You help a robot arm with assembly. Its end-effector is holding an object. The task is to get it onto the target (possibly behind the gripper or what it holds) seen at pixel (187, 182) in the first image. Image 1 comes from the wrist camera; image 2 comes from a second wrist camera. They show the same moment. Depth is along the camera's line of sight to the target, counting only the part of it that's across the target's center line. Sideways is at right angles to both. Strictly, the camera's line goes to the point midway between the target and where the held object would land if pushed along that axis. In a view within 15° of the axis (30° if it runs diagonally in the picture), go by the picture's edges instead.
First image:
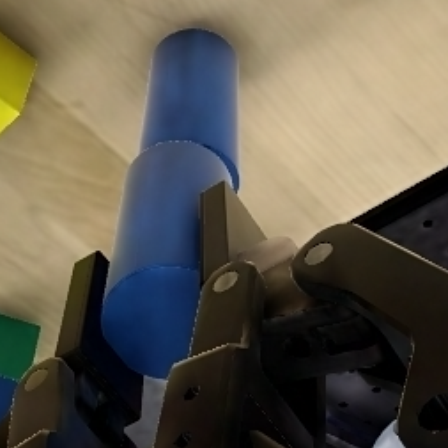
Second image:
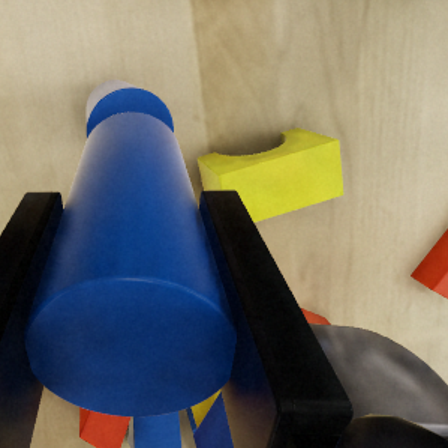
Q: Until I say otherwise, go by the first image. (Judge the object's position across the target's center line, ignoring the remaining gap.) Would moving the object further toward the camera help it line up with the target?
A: No
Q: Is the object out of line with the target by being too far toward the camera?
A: Yes
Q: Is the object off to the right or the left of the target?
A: It's off to the left.
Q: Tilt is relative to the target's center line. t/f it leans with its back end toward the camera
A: true
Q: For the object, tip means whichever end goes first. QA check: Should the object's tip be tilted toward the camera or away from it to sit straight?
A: The tip should be tilted 13.6° toward the camera.
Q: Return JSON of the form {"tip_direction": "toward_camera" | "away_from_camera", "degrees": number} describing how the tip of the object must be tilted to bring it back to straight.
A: {"tip_direction": "toward_camera", "degrees": 13.6}
